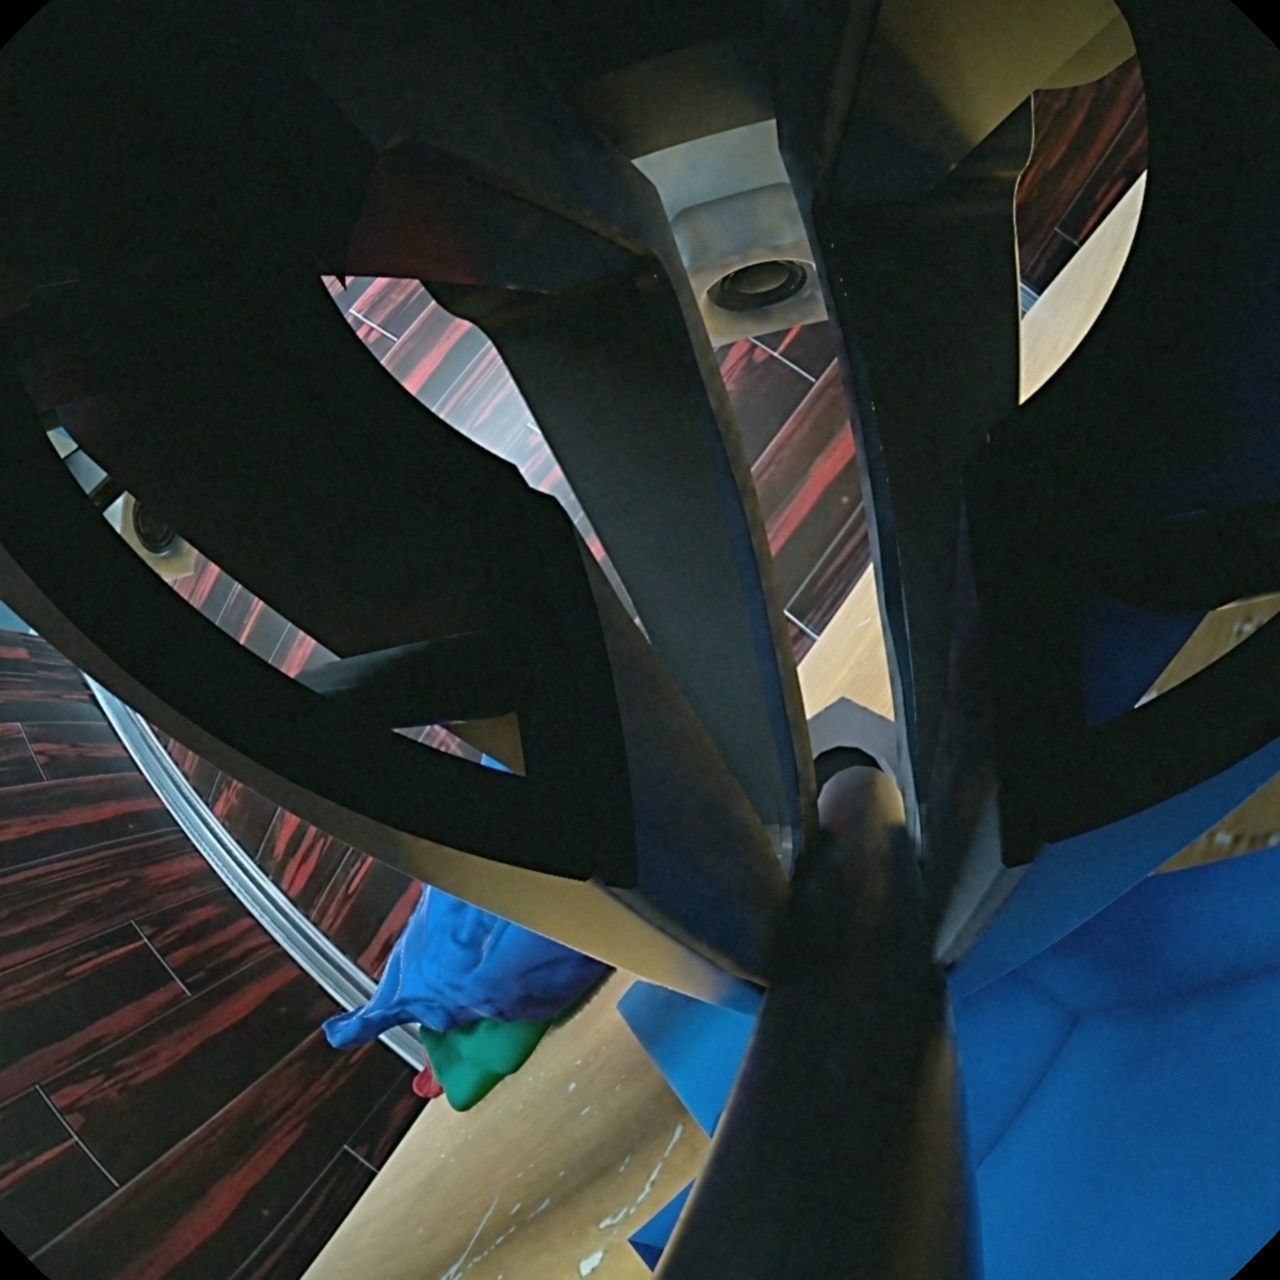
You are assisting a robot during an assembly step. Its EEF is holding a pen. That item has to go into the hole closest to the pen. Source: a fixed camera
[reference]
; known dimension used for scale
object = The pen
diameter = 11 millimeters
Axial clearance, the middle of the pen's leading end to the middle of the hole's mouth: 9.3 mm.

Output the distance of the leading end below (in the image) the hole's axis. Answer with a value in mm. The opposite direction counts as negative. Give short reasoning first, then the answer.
Leading end at x=859, y=805, hole at x=847, y=795
Gap along the axis ≈ 9.3 mm
Pushed straight in, it lands at x=854, y=800
Its miss has a component of 4.8 px toward the bottom of the picture
Scale that way ≈ 6.93 px/mm
Offset = 4.8 / 6.93 = 0.7 mm
=> 0.7

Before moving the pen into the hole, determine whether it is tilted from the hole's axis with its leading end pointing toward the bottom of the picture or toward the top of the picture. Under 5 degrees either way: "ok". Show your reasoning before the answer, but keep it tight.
Leading end at x=859, y=805
30 mm back along its center line: x=859, y=903
If it were straight, that would be at x=890, y=835
The difference has a component of 68.5 px toward the bottom of the picture
At about 12.1 px/mm, that's 68.5 / 12.1 = 5.7 mm
Its back end leans asin(5.7 / 30) = 11° that way, so its leading end points toward the top of the picture
=> Up

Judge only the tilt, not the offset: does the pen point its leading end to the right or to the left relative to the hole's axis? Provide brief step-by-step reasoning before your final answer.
Leading end at x=859, y=805
30 mm back along its center line: x=859, y=903
If it were straight, that would be at x=890, y=835
The difference has a component of 28.7 px to the left
At about 12.25 px/mm, that's 28.7 / 12.25 = 2.3 mm
Its back end leans asin(2.3 / 30) = 4° that way, so its leading end points to the right
=> Right

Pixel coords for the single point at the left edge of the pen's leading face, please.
x=817, y=805

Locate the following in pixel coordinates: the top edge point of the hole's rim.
x=846, y=743

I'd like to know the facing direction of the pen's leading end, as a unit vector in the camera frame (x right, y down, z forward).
[0.34, 0.00, 0.94]

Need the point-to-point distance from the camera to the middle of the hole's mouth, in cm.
8.8 cm

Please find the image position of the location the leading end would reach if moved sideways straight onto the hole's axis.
x=852, y=800
